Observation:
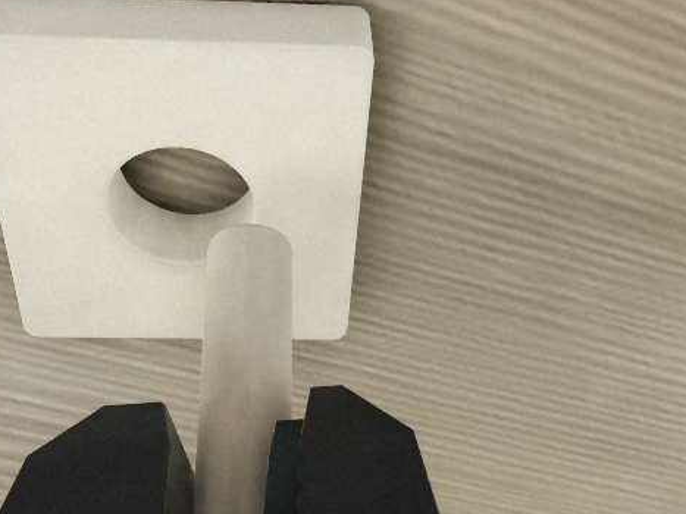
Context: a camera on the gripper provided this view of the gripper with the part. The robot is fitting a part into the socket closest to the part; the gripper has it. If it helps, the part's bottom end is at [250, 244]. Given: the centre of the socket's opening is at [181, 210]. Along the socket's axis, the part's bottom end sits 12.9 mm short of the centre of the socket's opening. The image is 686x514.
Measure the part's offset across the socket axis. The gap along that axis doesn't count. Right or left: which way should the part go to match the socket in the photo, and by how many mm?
Left, 8.1 mm

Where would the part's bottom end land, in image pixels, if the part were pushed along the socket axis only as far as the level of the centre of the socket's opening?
[254, 173]

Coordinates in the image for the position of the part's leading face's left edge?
[208, 241]

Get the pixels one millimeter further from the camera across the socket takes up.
6.5

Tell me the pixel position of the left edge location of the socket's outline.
[105, 201]

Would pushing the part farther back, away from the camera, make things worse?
No

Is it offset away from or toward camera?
Toward

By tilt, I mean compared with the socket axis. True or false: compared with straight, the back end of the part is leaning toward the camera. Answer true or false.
false

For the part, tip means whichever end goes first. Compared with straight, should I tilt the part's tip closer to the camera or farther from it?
Farther from the camera.

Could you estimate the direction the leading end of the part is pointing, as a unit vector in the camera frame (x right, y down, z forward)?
[-0.05, -0.84, 0.54]

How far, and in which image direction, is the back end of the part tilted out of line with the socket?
2° to the right
